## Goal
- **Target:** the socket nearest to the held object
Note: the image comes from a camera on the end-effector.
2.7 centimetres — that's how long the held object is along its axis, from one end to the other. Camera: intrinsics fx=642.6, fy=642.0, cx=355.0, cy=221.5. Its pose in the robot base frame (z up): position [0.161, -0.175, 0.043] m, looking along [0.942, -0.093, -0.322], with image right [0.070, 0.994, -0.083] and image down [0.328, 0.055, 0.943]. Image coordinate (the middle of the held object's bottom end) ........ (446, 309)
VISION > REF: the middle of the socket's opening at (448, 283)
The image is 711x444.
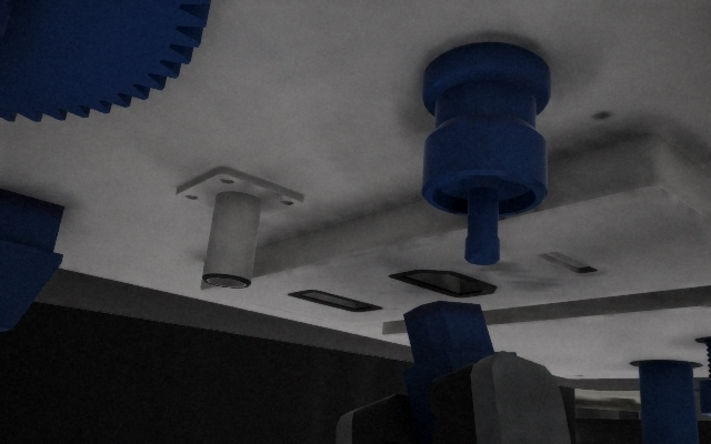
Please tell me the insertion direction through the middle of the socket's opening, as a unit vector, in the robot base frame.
[0.00, 0.00, -1.00]
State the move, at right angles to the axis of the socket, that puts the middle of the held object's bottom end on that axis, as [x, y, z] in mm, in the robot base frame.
[-0.5, 0.2, 0.0]
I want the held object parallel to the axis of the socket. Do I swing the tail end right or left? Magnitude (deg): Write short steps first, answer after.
Leading end at (446, 309)
10 mm back along its center line: (459, 356)
If it were straight, that would be at (444, 358)
The difference has a component of 14.7 px right
At about 5.08 px/mm, that's 14.7 / 5.08 = 2.9 mm
Its tail end leans asin(2.9 / 10) = 17° that way, so its leading end points left
Answer: Left, 17°
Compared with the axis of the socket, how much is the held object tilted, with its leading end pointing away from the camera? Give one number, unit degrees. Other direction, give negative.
4
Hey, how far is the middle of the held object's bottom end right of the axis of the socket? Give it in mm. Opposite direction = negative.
-0.2
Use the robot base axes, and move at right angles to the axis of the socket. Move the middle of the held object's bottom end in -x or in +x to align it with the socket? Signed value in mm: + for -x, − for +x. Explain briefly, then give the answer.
Move right ≈ 0.2 mm, along [-0.06, 1.00, 0.00]
Move away from the camera ≈ -0.5 mm, along [1.00, 0.06, 0.00]
x: 0.2 × -0.06 + -0.5 × 1.0 = -0.5 mm
Answer: 0.5
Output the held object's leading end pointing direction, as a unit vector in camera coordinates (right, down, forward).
[-0.20, -0.89, 0.42]
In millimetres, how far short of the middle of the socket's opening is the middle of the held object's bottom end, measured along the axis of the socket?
5.3 mm
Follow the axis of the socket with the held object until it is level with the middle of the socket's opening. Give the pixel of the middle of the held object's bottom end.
(447, 284)
